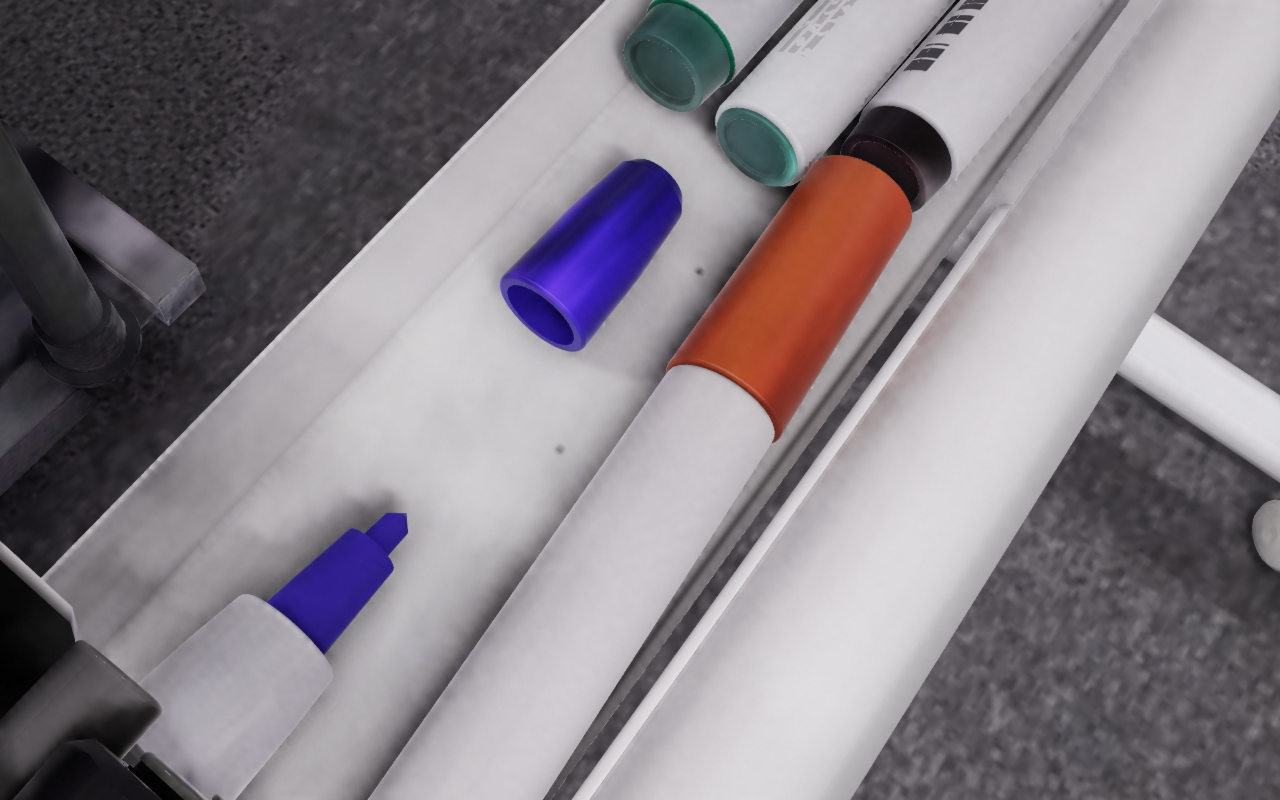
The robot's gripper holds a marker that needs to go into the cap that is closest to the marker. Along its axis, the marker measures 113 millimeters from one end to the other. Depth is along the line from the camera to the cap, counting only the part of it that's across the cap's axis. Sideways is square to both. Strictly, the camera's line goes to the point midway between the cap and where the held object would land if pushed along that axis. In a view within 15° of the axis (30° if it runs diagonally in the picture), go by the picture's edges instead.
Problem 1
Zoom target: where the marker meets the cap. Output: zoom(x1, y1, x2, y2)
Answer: zoom(130, 140, 710, 720)
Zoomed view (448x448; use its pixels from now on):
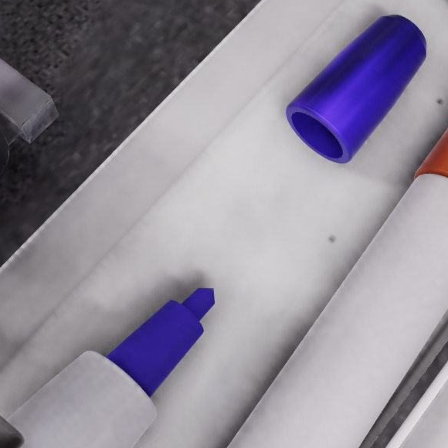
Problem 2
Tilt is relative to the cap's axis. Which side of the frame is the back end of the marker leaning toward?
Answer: Left
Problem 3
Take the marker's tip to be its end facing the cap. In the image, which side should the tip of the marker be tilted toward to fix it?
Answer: Left
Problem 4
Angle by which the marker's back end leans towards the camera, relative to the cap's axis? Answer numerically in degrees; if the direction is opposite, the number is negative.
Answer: 8.1
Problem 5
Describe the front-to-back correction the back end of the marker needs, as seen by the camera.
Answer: Leaning away from the camera
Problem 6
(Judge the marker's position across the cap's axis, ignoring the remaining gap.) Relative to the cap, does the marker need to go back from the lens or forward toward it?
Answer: Forward toward the lens, 2.0 mm.
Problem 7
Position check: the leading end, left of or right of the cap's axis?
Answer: right
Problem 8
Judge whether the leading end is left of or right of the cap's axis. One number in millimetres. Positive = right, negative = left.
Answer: 3.9
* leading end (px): (213, 288)
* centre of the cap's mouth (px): (317, 135)
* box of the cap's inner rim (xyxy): [291, 112, 342, 158]
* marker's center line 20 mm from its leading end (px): (131, 373)
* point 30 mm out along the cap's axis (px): (209, 257)
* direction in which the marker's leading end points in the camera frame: [0.58, -0.65, 0.50]
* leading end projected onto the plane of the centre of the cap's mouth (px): (330, 152)
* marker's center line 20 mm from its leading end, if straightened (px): (134, 379)
